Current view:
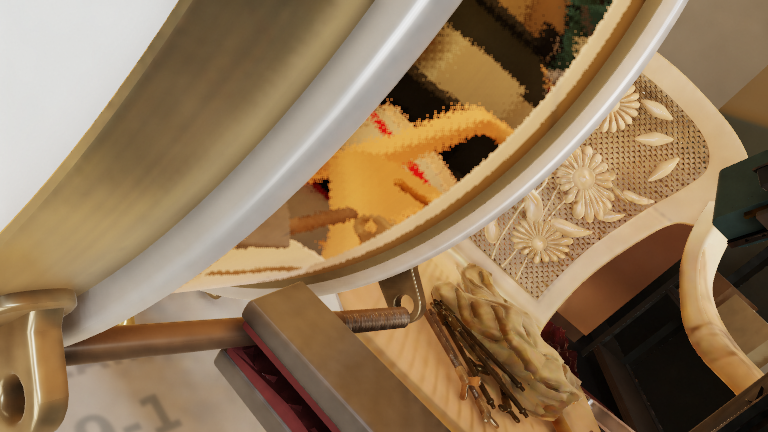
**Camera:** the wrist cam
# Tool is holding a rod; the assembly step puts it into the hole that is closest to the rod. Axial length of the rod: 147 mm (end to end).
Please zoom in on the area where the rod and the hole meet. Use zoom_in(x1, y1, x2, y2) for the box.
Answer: zoom_in(340, 220, 480, 360)
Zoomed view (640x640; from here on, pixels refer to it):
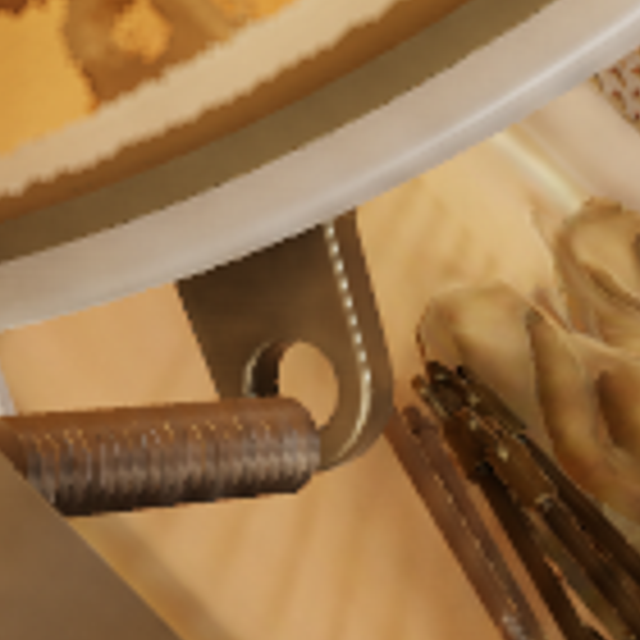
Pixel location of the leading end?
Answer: (291,443)
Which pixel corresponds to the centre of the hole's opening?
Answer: (292,389)
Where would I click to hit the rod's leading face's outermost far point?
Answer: (257,453)
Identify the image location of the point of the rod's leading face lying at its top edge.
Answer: (283,395)
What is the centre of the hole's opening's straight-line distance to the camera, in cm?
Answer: 17.4 cm
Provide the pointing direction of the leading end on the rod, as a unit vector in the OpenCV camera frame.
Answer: [0.70, 0.08, 0.71]
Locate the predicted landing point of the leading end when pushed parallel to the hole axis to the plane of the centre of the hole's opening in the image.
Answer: (371,422)
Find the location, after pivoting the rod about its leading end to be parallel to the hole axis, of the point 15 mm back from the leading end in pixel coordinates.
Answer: (175,475)
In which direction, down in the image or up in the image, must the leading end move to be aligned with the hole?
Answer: Up
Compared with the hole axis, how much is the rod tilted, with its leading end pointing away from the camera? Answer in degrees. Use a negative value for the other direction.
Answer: -13
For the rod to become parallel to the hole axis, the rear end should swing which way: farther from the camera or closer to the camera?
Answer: Closer
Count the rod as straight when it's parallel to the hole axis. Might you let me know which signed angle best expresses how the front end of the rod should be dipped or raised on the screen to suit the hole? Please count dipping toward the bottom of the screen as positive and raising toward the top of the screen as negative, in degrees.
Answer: -6°
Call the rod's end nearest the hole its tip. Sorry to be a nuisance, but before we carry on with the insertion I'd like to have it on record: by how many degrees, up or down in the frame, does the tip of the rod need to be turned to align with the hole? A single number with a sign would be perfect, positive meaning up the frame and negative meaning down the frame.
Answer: +6°
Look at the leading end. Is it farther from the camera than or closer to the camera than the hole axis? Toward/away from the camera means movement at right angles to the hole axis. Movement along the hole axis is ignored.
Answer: Closer
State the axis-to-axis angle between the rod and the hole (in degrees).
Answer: 15°
